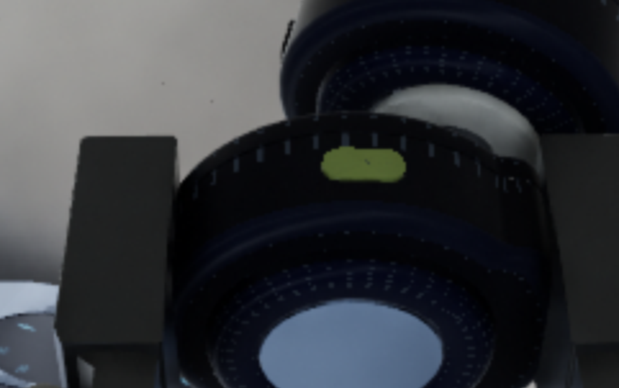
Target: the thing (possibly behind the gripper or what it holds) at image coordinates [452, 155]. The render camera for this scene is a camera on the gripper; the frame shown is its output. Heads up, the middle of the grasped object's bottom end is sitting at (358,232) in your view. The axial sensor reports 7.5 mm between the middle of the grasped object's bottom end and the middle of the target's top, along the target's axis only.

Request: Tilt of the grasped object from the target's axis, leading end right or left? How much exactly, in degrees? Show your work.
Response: Leading end at (358,232)
10 mm back along its center line: (362,334)
If it were straight, that would be at (330,336)
The difference has a component of 30.5 px right
At about 13.09 px/mm, that's 30.5 / 13.09 = 2.3 mm
Its tail end leans asin(2.3 / 10) = 13° that way, so its leading end points left
Final answer: 13° left

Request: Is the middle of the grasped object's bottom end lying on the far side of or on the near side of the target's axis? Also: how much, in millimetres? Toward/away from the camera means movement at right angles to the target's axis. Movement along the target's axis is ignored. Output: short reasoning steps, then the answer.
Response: Leading end at (358,232), target at (452,155)
Gap along the axis ≈ 7.5 mm
Pushed straight on, it lands at (378,158)
Its miss has a component of 21.9 px to the far side
Scale that way ≈ 7.4 px/mm
Offset = 21.9 / 7.4 = 3.0 mm
Final answer: 3.0 mm to the far side

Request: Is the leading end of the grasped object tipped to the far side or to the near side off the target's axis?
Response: far side
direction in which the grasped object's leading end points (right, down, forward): [0.01, -0.78, 0.62]
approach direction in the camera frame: [0.25, -0.80, 0.54]
